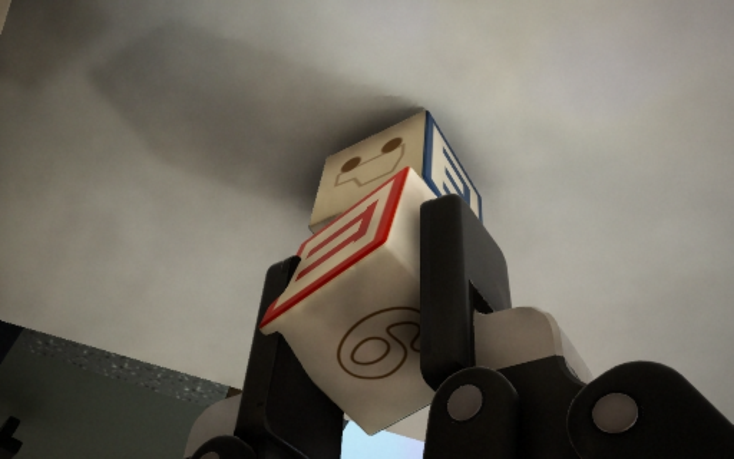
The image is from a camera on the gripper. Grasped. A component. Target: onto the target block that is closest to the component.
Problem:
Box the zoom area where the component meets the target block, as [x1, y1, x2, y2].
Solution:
[240, 30, 660, 450]
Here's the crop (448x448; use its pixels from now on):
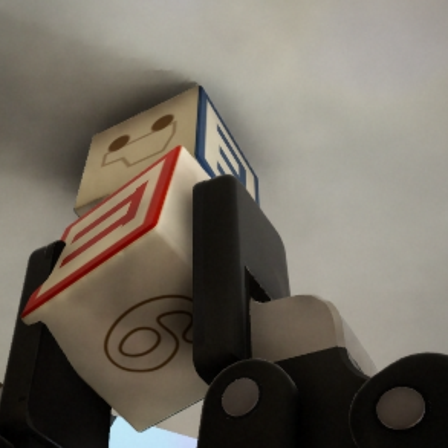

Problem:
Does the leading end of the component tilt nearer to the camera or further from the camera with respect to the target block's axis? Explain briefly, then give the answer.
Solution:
Leading end at (171, 242)
20 mm back along its center line: (155, 302)
If it were straight, that would be at (164, 317)
The difference has a component of 12.2 px nearer to the camera
At about 4.21 px/mm, that's 12.2 / 4.21 = 2.9 mm
Its rear end leans asin(2.9 / 20) = 8° that way, so its leading end points further from the camera
Answer: Further

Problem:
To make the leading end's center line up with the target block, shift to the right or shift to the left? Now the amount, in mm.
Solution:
0.8 mm left

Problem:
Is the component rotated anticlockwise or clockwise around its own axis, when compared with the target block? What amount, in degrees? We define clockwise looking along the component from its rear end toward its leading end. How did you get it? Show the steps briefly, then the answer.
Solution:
Across its leading end, its midline runs from (120, 186) to (220, 296)
Matched to the target block, that would run from (133, 179) to (207, 302)
So it's rolled about 12° anticlockwise
Answer: 12° anticlockwise

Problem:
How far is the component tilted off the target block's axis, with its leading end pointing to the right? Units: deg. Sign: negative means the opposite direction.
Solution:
+5

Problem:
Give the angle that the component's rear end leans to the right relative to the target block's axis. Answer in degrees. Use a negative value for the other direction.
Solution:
-5

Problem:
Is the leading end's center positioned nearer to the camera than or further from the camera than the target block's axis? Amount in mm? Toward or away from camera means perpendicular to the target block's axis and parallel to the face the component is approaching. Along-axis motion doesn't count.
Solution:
8.8 mm nearer

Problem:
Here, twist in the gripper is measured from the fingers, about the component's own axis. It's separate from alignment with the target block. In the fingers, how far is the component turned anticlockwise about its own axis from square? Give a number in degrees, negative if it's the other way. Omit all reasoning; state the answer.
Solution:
+13
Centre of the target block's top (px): (168, 234)
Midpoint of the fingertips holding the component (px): (155, 241)
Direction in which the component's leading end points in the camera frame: [0.18, -0.47, 0.86]
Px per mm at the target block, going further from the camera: 3.7
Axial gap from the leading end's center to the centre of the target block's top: 13.1 mm
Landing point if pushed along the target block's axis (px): (175, 202)
